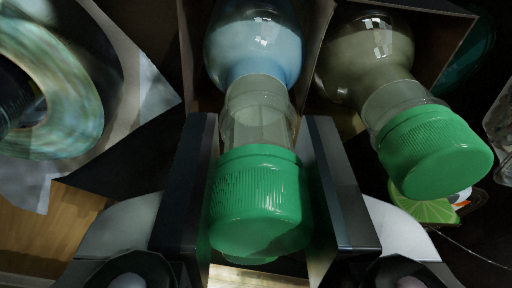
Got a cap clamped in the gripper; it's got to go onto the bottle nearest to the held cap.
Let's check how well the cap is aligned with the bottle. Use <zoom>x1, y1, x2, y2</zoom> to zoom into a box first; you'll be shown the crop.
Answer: <zoom>180, 90, 340, 250</zoom>
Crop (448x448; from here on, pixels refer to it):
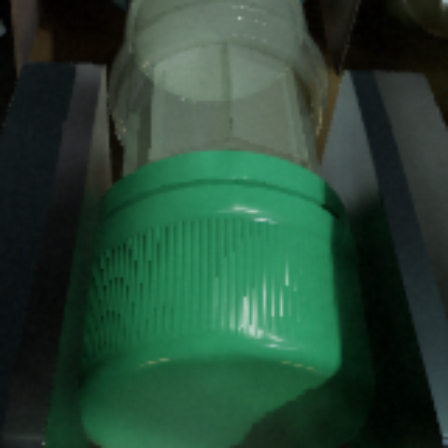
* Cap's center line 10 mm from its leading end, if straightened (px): [223, 324]

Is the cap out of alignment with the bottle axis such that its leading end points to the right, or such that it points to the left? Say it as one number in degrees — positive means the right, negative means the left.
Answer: 1.0
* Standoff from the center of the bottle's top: 3 mm

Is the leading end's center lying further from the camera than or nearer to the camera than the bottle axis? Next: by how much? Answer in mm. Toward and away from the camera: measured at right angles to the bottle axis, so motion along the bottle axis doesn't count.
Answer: 0 mm

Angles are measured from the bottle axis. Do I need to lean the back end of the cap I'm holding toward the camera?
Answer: Yes.

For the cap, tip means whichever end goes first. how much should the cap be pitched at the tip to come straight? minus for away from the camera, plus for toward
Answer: -3.5°
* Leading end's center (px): [219, 234]
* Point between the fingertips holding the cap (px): [219, 141]
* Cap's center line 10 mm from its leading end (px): [221, 327]
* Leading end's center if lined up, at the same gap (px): [225, 232]
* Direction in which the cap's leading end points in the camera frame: [-0.01, -0.74, 0.67]
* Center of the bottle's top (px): [224, 212]
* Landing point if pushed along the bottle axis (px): [218, 214]
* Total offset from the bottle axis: 1 mm
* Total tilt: 3.7°
